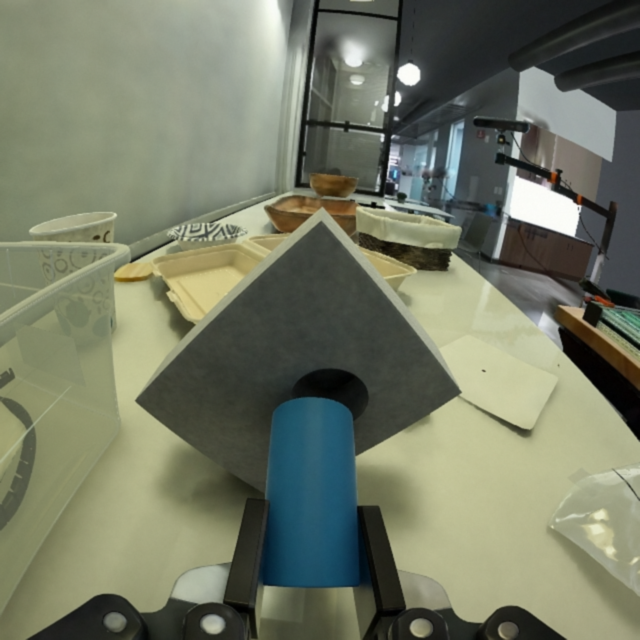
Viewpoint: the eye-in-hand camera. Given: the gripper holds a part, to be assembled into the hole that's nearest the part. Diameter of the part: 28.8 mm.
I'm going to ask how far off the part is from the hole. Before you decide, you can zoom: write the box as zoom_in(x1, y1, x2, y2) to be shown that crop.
zoom_in(160, 260, 540, 640)
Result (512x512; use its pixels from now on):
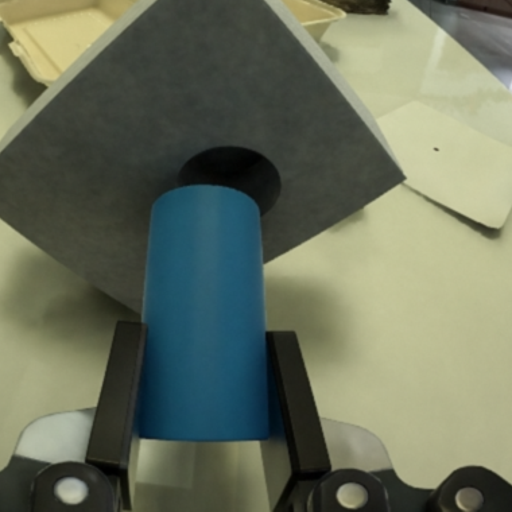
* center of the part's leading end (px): [205, 213]
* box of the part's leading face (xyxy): [151, 183, 259, 237]
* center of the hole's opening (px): [228, 188]
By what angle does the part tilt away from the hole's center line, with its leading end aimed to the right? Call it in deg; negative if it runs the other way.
-1
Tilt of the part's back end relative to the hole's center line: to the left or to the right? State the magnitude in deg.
right, 1 degree
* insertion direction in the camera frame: [0.01, -0.45, 0.90]
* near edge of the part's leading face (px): [204, 183]
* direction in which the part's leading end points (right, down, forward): [0.00, -0.67, 0.74]
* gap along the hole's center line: 9.6 mm
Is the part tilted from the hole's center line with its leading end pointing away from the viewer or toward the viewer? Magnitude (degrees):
toward, 16 degrees
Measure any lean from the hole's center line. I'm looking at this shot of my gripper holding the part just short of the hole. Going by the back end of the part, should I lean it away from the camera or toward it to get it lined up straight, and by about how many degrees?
Toward the camera, 16°
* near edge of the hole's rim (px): [229, 146]
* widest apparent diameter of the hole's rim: 105 px
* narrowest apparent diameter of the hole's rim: 79 px
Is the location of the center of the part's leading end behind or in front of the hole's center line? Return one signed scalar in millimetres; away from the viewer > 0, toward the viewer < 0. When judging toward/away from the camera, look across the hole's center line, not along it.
0.6
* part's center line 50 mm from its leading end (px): [203, 403]
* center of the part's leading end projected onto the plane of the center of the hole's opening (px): [206, 190]
